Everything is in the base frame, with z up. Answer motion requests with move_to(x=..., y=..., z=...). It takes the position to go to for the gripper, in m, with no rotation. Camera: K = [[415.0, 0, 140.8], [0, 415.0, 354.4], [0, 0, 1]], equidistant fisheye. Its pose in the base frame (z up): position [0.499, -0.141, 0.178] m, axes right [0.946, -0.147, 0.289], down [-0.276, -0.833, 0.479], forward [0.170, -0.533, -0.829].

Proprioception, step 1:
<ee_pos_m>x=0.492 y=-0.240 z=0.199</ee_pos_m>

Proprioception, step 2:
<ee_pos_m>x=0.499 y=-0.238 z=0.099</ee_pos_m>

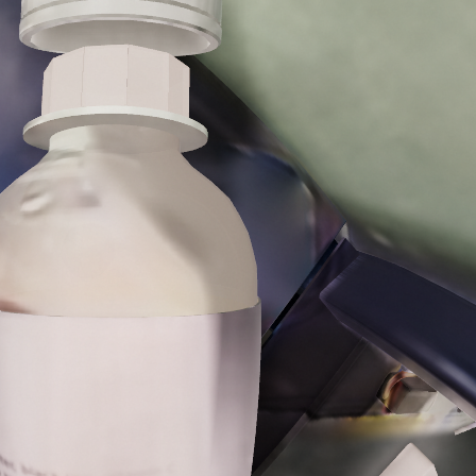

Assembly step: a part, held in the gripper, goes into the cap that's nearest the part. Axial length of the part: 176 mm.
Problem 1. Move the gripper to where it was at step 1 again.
move_to(x=0.492, y=-0.240, z=0.199)
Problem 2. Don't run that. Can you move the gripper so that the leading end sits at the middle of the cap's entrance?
move_to(x=0.497, y=-0.233, z=0.113)
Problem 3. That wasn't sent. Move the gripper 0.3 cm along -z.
move_to(x=0.499, y=-0.238, z=0.096)
